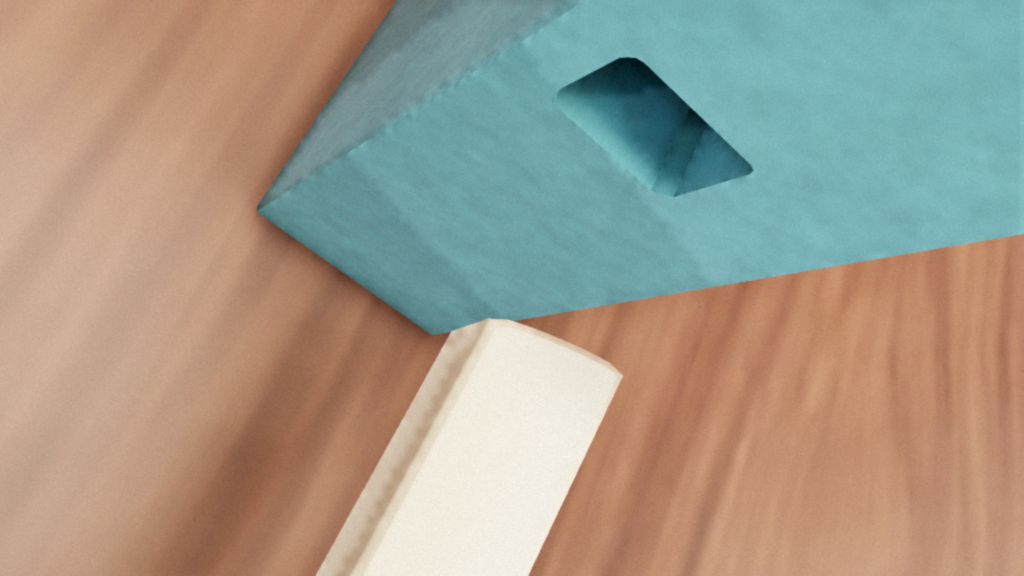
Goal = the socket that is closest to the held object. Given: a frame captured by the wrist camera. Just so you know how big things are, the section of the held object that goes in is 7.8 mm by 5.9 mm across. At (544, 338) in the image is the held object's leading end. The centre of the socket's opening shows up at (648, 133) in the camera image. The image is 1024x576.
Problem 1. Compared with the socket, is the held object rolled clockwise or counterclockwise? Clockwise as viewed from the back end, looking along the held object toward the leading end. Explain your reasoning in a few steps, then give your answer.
Across its leading end, its midline runs from (486, 299) to (600, 375)
Matched to the socket, that would run from (490, 298) to (595, 376)
So it's rolled about 7° counterclockwise
Answer: Counterclockwise
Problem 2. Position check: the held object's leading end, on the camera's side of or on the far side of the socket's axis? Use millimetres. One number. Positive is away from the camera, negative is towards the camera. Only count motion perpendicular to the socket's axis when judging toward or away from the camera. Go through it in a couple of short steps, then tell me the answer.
Leading end at (544, 338), socket at (648, 133)
Gap along the axis ≈ 9.9 mm
Pushed straight in, it lands at (617, 188)
Its miss has a component of 63.2 px away from the camera
Scale that way ≈ 10.51 px/mm
Offset = 63.2 / 10.51 = 6.0 mm
Answer: 6.0
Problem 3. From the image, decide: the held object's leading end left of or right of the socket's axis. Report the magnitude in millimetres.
Left, 0.2 mm
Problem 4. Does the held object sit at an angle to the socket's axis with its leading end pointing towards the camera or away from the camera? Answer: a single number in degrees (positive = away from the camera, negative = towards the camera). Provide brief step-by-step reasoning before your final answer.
If it were straight, the held object would be seen about 69° from end-on
It's seen about 70° from end-on
Its back end leans 70 - 69 = 1° away from the camera, so its leading end points towards the camera
Answer: -1
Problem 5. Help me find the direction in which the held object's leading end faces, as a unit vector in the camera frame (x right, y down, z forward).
[0.43, -0.82, 0.37]
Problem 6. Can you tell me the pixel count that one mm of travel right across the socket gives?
20.3
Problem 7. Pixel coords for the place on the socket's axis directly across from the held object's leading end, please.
(568, 298)
